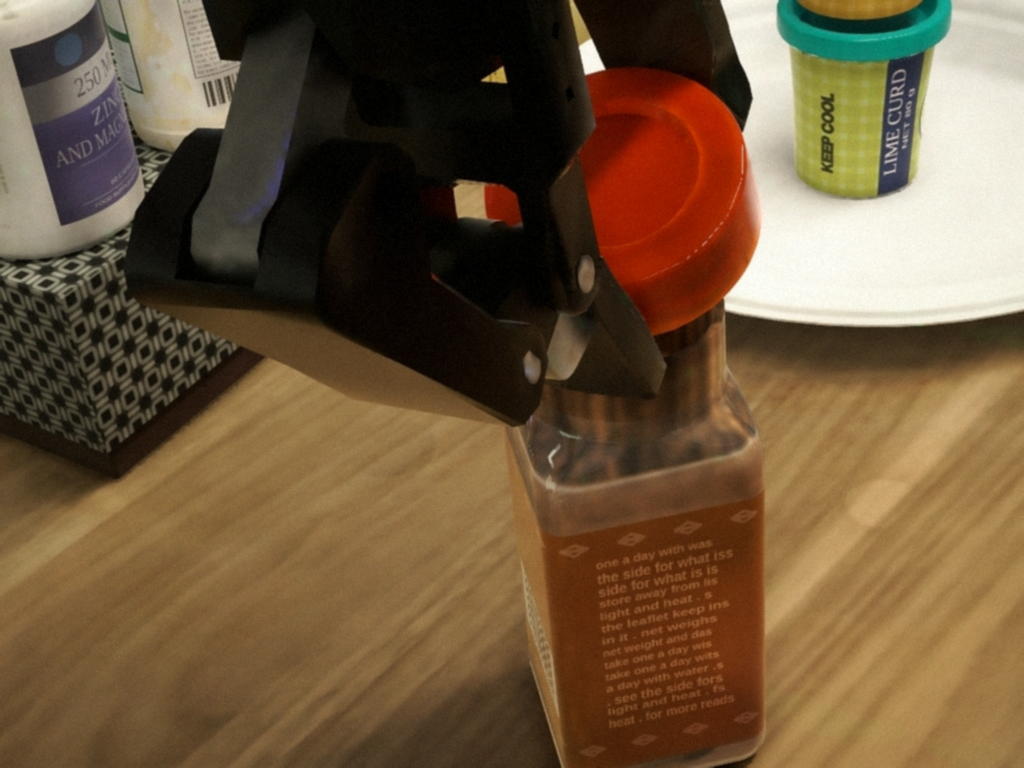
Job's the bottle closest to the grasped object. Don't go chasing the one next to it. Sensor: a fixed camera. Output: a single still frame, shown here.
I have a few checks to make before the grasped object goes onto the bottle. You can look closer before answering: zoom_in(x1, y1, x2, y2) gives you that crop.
zoom_in(350, 90, 800, 540)
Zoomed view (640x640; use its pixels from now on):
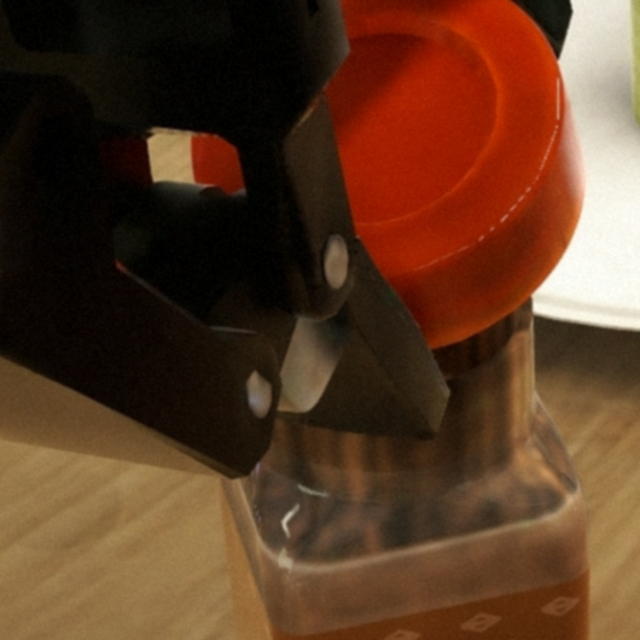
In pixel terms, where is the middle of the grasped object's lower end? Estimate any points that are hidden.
[399, 194]
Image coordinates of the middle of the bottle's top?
[382, 310]
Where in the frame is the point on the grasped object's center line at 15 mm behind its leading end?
[375, 123]
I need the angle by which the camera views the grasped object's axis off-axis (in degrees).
34°
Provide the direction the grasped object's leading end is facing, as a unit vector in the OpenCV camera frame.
[0.25, 0.45, 0.86]
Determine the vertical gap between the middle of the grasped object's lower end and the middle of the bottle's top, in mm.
17.7 mm
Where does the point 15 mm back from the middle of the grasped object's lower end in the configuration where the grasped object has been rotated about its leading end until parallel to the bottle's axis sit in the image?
[393, 83]
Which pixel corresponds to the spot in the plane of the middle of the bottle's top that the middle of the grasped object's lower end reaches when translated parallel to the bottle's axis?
[405, 316]
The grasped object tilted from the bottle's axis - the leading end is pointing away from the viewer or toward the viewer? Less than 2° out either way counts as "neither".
away
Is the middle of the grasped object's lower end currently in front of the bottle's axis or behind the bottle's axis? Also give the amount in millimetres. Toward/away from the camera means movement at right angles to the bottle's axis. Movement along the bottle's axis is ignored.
in front, 1.8 mm
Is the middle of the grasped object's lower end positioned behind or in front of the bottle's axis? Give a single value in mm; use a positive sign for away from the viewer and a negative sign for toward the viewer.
-1.8
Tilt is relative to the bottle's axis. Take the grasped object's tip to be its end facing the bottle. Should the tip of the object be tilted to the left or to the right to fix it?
The tip should be tilted to the left.
